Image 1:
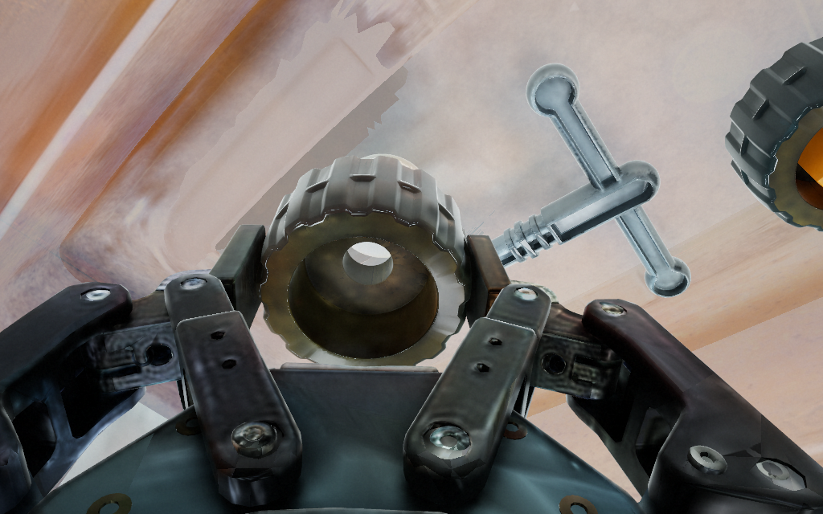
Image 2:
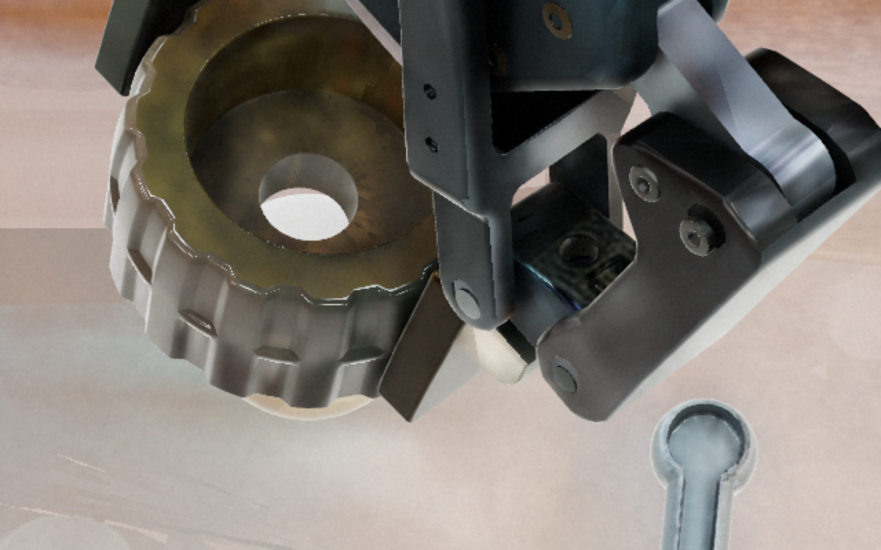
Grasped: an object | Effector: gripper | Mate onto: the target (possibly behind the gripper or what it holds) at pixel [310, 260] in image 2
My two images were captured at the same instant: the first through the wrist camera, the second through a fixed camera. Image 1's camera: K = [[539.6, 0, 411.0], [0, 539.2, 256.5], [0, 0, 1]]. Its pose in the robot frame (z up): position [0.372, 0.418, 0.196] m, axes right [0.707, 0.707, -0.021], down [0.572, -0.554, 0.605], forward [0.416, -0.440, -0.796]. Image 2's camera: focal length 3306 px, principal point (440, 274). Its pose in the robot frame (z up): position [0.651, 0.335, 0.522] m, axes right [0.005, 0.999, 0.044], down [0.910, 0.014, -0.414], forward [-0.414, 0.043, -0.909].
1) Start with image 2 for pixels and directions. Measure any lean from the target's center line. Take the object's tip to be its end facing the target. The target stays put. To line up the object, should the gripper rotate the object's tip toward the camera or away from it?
Rotate the tip 3° away from the camera.
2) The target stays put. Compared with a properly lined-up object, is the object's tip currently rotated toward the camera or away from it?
The tip is rotated 3° toward the camera.
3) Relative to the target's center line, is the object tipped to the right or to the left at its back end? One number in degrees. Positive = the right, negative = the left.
5
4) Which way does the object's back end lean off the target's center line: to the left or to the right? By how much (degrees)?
Right, 5 degrees
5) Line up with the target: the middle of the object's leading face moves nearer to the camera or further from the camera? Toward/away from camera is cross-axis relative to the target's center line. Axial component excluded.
Nearer
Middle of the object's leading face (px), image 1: (370, 244)
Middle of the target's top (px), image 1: (379, 235)
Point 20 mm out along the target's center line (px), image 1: (374, 273)
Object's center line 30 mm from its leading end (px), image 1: (363, 298)
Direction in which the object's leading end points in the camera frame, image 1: [0.00, -0.52, 0.85]
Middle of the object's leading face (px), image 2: (301, 233)
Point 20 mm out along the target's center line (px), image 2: (311, 205)
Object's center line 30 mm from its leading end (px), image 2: (320, 137)
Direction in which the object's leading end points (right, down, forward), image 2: [-0.13, 0.46, 0.88]
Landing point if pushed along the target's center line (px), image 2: (300, 248)
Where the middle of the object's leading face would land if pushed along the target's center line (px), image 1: (371, 234)
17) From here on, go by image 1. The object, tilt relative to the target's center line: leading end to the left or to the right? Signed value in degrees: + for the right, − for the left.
-1
